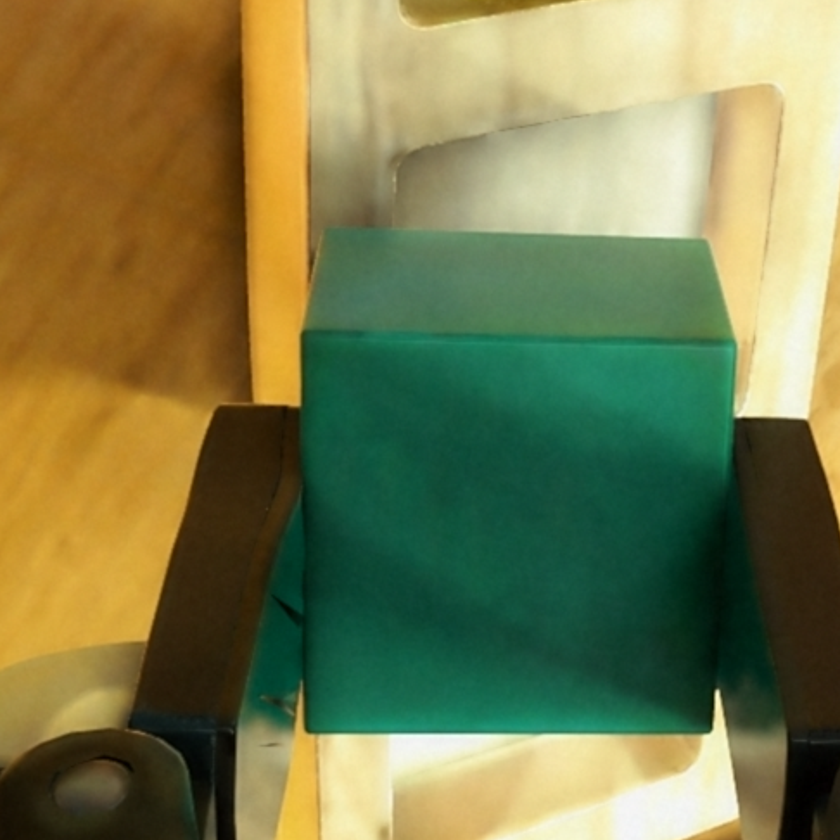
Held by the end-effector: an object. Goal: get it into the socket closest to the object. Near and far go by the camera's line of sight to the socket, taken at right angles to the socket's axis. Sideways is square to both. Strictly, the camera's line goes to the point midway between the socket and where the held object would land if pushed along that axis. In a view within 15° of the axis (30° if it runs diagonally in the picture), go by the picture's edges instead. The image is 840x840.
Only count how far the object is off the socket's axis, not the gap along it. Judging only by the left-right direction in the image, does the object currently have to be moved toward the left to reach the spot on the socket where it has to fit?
No
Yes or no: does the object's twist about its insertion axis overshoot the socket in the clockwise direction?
Yes
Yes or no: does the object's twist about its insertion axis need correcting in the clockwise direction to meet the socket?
No
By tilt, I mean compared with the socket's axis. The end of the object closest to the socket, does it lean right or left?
It leans right.
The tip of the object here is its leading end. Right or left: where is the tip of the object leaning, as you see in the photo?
right
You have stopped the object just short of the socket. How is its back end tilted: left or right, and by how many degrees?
Left, 12°
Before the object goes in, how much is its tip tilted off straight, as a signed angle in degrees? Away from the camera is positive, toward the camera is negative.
+26°
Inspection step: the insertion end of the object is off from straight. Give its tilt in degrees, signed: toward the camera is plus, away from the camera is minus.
-26°
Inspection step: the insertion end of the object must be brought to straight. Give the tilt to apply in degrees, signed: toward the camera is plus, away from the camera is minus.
26°
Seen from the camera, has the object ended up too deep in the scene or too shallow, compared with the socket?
Too shallow
